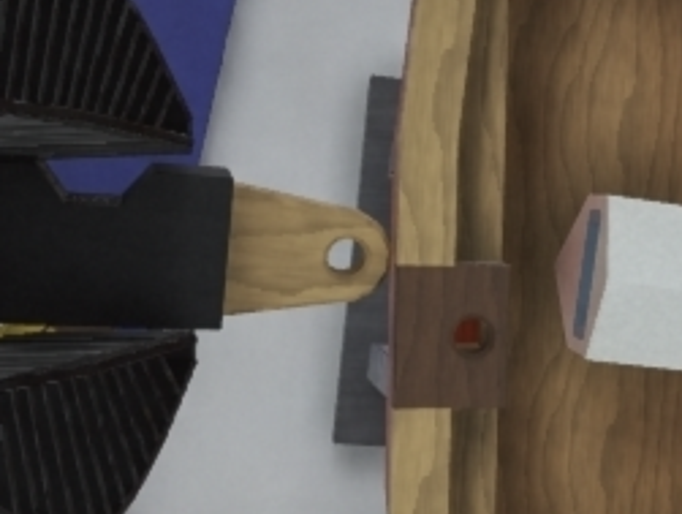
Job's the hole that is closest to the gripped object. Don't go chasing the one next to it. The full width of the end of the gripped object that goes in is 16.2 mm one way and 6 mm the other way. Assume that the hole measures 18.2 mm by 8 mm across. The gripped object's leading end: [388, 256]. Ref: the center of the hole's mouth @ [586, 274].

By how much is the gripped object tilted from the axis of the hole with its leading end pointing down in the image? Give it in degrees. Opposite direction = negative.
-4
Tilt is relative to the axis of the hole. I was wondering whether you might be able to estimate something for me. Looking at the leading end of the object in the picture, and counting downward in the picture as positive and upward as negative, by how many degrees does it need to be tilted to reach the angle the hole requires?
+4°
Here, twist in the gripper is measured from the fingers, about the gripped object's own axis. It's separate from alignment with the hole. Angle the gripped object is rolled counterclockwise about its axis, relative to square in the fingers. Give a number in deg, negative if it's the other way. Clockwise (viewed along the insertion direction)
-12
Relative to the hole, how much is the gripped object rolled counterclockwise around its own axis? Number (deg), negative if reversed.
-9
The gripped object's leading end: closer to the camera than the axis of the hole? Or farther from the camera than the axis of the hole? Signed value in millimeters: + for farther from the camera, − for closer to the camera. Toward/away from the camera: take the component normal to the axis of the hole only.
-16.9
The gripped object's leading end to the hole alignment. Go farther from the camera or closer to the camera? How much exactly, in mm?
Farther, 16.9 mm
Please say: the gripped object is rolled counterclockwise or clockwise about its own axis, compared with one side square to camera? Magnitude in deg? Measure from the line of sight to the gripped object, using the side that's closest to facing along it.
Clockwise, 12°
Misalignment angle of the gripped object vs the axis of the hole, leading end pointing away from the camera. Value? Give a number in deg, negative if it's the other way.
7
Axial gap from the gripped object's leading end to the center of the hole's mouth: 34.8 mm
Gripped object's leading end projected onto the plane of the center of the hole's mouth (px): [608, 284]
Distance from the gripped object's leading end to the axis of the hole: 17.0 mm
